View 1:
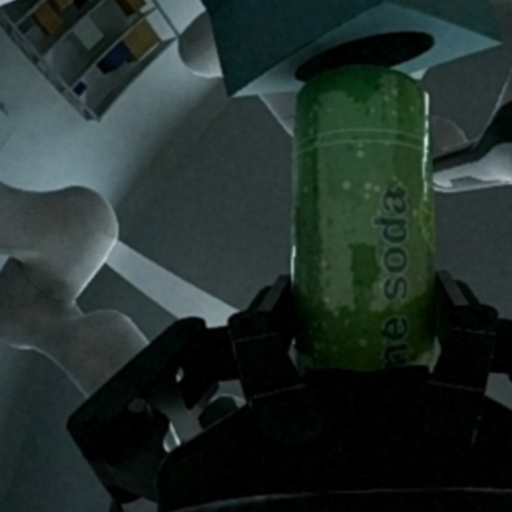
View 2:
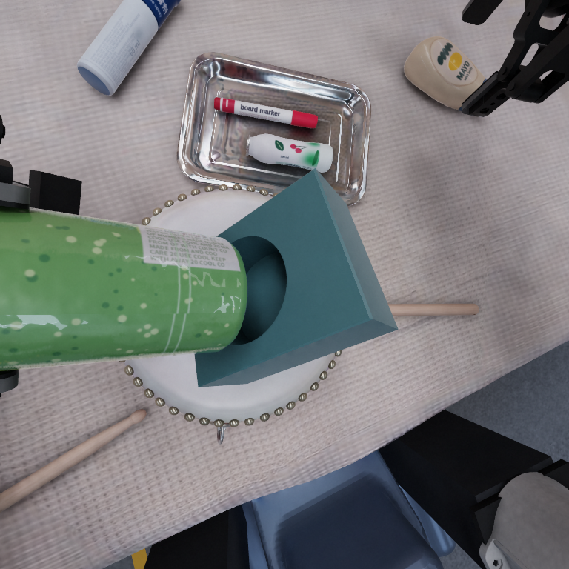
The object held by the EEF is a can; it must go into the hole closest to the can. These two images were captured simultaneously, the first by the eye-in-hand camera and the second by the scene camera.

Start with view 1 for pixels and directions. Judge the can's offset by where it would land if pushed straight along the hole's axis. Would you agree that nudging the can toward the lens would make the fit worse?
No
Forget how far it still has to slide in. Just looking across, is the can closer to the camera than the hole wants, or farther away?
farther away
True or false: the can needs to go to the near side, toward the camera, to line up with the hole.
True
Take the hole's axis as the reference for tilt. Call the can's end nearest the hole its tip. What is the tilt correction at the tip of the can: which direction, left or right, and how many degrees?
Left, 12.8°
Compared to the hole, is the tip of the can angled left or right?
Right.
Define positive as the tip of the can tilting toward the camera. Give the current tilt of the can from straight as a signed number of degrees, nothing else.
-17.0
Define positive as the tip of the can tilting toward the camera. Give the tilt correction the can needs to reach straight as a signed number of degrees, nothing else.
17.0
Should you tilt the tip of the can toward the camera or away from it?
toward
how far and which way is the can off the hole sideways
5.2 mm left
